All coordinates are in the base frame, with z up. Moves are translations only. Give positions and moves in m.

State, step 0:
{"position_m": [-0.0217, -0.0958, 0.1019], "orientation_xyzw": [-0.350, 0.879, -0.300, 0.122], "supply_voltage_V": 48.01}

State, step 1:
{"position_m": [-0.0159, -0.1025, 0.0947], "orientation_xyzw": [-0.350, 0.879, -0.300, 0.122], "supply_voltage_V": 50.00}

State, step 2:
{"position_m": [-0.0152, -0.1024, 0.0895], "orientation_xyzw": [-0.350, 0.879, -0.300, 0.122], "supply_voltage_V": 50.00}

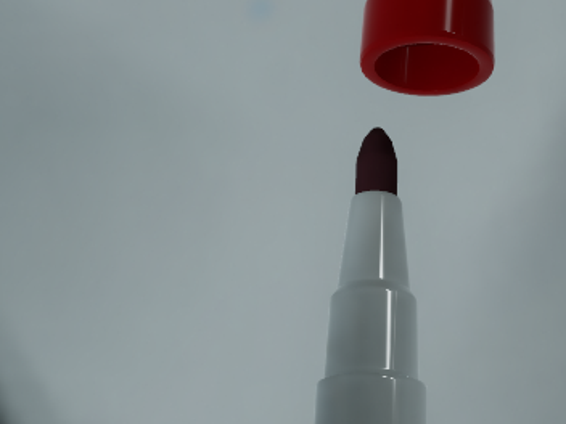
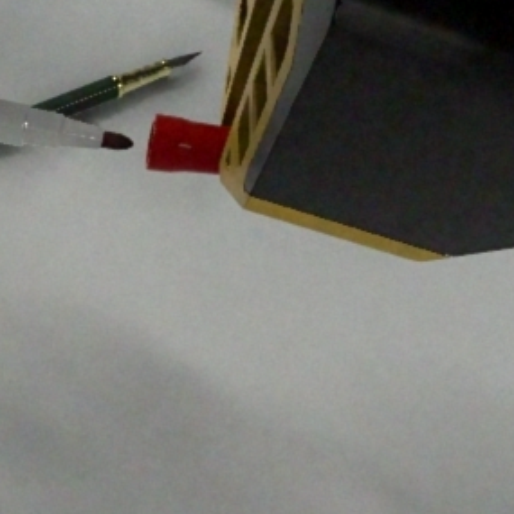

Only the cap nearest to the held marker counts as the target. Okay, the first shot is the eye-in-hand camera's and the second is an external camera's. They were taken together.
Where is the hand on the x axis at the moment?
-0.0152
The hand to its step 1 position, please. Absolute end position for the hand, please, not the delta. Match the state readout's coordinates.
[-0.0159, -0.1025, 0.0947]
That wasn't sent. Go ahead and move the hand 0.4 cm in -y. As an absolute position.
[-0.0152, -0.1064, 0.0895]
